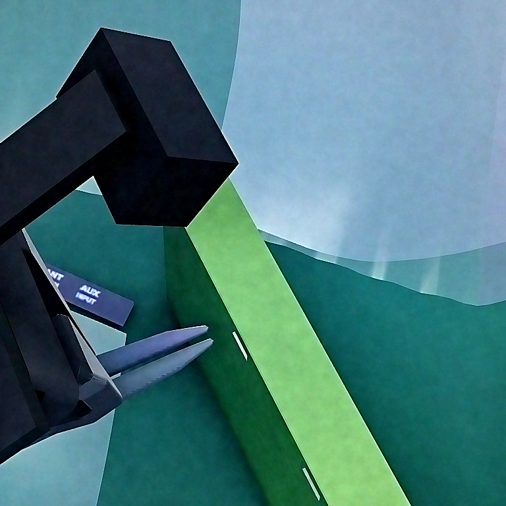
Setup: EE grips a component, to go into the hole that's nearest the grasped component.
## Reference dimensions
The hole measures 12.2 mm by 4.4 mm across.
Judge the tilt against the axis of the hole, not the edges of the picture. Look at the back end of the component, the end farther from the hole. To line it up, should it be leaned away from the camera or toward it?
Toward it
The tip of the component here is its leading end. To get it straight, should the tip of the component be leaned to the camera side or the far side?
Lean it 3° to the far side.
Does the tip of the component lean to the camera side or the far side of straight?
It leans to the camera side, by 3°.
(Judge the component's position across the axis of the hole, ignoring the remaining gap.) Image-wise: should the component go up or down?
Down
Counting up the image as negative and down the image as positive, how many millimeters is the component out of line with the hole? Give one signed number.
-7 mm
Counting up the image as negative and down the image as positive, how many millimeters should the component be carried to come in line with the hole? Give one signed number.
+7 mm
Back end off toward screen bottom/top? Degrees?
Toward screen bottom, 2°
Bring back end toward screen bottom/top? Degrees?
Toward screen top, 2°
